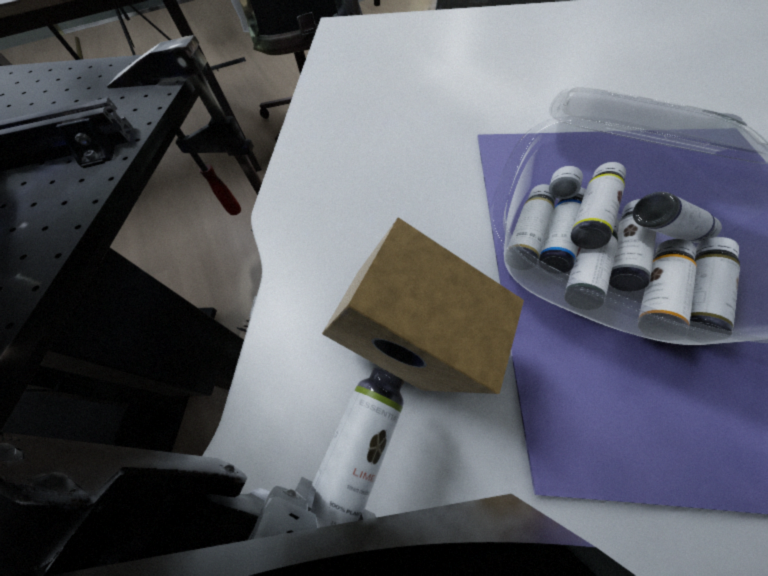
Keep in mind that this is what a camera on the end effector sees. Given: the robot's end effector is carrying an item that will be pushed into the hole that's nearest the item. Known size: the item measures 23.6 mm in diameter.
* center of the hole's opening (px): (398, 353)
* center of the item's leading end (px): (388, 375)
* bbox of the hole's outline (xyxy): [373, 339, 424, 366]
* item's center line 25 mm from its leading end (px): (366, 428)
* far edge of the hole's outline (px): (395, 359)
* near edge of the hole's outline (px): (401, 346)
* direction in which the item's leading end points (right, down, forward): [0.40, -0.82, 0.41]
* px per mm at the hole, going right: 2.1
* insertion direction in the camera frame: [0.42, -0.80, 0.42]
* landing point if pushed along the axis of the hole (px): (397, 354)

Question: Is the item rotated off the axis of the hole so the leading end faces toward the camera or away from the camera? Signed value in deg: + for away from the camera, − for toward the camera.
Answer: -1
